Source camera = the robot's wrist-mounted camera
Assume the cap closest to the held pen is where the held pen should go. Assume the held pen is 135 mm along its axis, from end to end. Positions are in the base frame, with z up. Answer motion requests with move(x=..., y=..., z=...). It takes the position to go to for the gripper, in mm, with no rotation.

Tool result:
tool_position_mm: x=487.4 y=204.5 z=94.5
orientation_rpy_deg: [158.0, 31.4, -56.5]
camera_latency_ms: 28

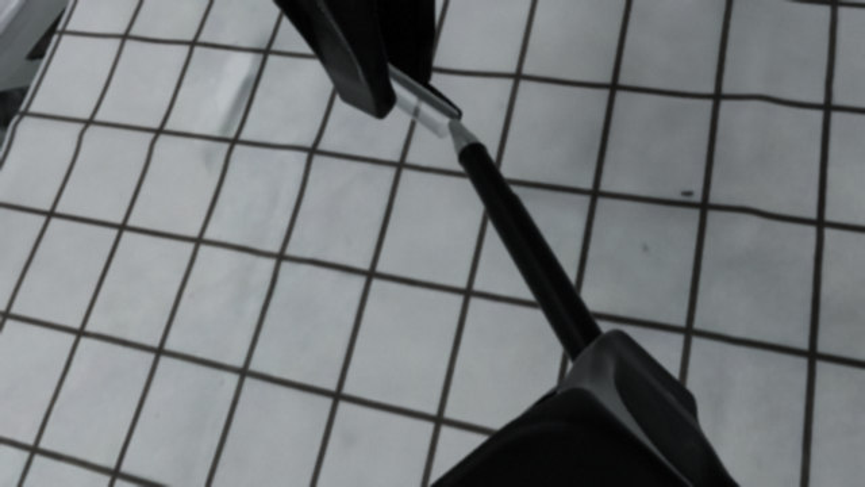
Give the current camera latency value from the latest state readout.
28 ms
